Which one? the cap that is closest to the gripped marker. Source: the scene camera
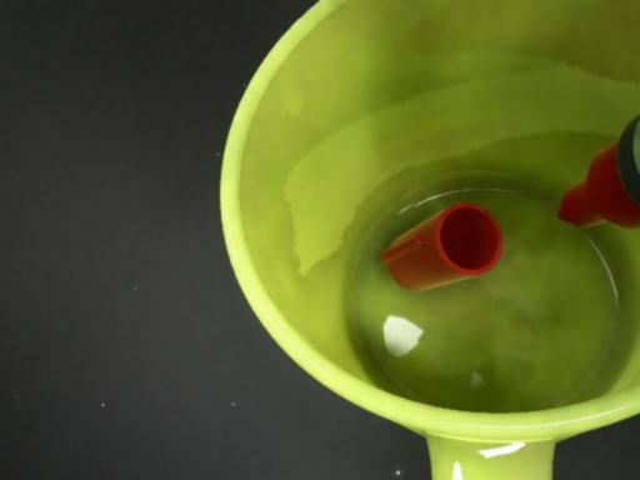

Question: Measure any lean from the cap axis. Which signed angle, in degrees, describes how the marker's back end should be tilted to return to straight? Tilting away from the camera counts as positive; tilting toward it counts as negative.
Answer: +3°
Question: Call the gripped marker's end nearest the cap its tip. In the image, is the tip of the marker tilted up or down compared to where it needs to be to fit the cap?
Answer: down
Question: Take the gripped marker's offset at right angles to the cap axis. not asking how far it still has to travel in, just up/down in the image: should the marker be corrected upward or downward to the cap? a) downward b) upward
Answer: b
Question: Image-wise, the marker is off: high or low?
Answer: Low
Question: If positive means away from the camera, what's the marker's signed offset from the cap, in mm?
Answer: +1.3 mm
